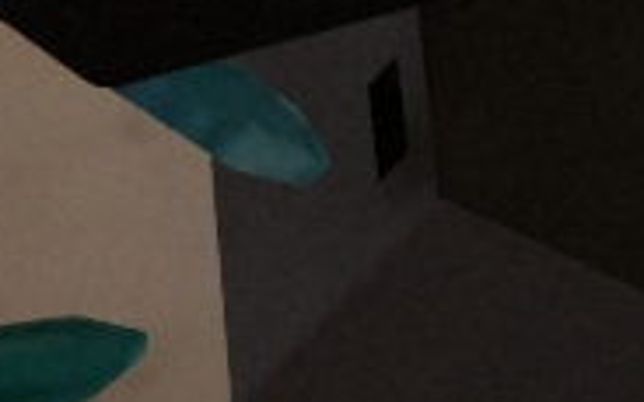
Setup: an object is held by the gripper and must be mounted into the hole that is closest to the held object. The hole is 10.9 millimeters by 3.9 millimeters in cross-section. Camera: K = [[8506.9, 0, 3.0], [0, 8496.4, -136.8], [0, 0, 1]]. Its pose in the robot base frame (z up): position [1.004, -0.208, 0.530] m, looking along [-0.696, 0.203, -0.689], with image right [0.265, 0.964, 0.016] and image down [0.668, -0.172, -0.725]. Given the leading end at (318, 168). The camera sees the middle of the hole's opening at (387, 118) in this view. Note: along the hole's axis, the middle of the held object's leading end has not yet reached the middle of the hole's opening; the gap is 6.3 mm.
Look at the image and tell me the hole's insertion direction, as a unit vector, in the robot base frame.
[0.20, 0.81, -0.55]

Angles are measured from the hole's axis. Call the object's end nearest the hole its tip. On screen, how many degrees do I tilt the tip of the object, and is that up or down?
7°, up

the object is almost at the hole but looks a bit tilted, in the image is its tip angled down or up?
its tip is angled down.

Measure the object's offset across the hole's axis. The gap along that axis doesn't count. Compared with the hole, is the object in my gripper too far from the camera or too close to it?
It's too close to the camera.

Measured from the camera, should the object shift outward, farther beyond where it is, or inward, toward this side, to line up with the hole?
Outward

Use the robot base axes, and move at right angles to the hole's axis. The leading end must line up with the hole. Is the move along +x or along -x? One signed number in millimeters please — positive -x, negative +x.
7.3

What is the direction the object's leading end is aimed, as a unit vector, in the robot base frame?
[0.19, 0.72, -0.67]

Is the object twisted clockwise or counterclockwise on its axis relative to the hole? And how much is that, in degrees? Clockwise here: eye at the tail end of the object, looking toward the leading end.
5° counterclockwise

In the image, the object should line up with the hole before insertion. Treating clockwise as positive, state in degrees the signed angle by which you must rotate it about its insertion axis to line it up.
+5°
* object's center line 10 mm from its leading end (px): (223, 106)
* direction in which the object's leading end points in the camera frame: [0.73, 0.49, 0.47]
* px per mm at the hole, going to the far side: 5.9
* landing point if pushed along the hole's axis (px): (385, 199)
